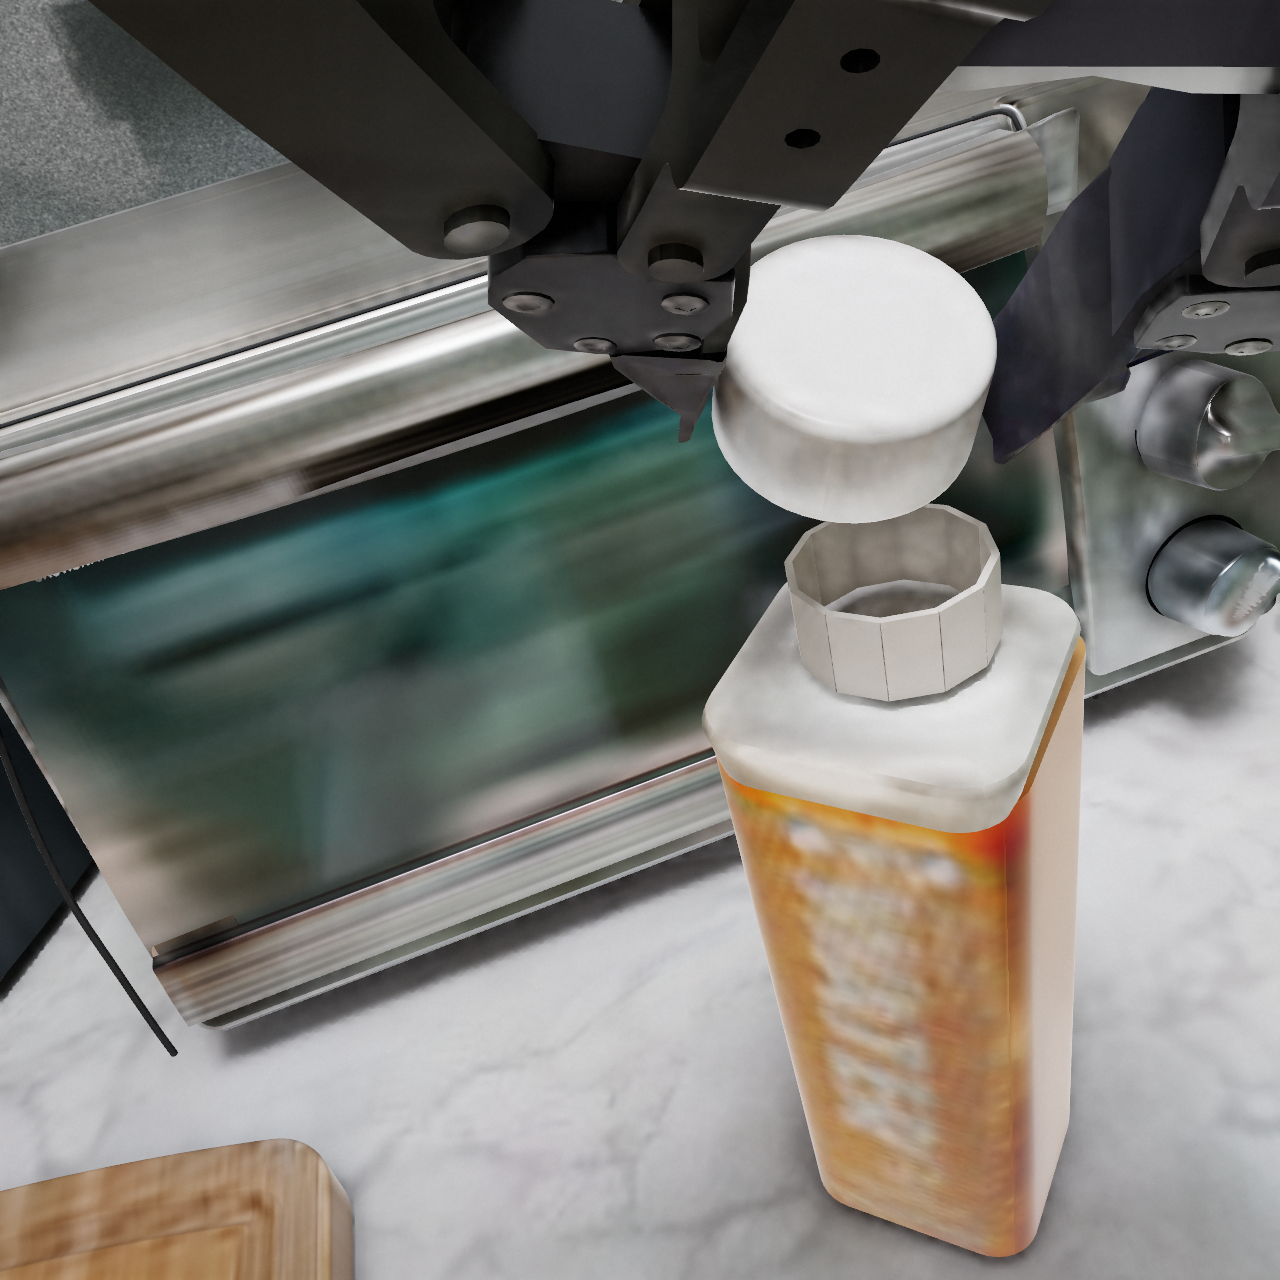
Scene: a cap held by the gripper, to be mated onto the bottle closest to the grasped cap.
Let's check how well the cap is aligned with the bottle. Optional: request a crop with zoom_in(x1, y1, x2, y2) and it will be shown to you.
zoom_in(550, 200, 1080, 730)
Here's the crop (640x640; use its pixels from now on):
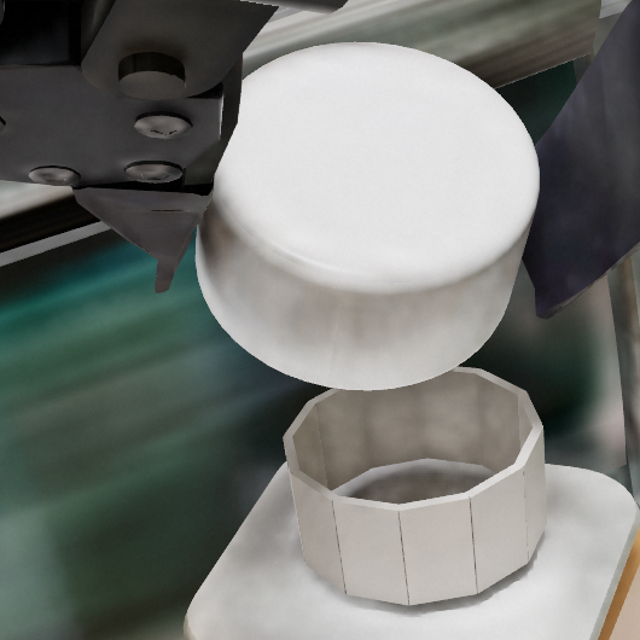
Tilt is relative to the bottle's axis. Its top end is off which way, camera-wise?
Toward the camera.
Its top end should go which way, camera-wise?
Away from the camera.
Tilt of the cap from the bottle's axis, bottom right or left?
Left
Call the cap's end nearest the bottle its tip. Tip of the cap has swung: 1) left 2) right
1
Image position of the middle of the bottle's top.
(409, 432)
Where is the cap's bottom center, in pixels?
(351, 268)
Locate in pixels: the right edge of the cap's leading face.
(509, 269)
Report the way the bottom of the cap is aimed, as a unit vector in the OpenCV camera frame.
[0.00, 0.51, 0.86]
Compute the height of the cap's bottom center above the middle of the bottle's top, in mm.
27.4 mm
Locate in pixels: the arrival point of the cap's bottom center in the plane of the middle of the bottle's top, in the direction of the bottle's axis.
(372, 435)
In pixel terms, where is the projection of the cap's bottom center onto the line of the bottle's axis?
(391, 264)
